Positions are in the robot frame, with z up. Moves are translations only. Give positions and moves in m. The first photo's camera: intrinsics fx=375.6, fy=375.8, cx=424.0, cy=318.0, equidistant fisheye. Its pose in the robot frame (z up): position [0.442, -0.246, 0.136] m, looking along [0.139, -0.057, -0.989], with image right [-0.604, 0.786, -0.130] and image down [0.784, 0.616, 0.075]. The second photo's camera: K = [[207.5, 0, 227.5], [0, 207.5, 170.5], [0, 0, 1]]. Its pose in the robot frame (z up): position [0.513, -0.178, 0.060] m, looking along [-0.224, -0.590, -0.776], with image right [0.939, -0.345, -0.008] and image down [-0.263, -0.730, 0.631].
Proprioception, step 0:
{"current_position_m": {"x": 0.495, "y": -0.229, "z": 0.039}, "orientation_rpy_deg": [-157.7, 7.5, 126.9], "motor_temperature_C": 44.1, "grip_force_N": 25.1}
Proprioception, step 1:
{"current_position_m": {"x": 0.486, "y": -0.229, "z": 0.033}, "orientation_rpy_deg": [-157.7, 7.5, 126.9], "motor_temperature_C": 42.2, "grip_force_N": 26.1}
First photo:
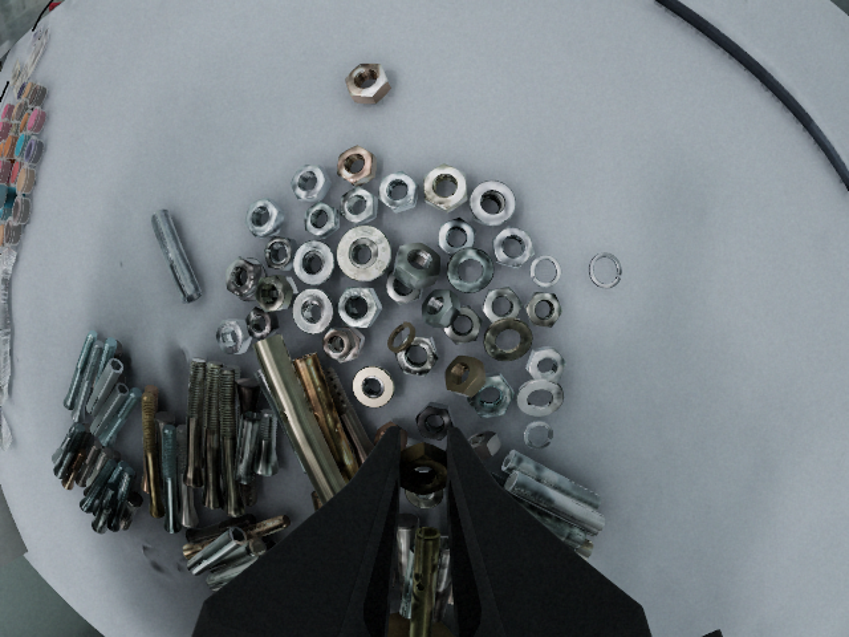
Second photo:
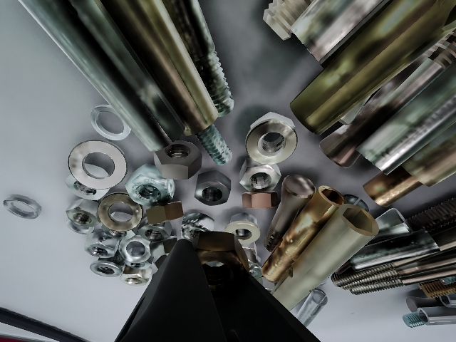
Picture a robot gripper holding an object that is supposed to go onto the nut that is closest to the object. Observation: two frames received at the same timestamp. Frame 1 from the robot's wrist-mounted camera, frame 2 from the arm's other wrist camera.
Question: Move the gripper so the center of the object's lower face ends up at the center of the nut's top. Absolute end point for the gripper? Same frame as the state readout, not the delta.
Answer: {"x": 0.483, "y": -0.231, "z": 0.009}
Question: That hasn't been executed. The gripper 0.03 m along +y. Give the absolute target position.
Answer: {"x": 0.486, "y": -0.199, "z": 0.033}
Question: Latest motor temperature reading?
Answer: 42.2 C
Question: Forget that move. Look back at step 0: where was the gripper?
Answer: {"x": 0.495, "y": -0.229, "z": 0.039}
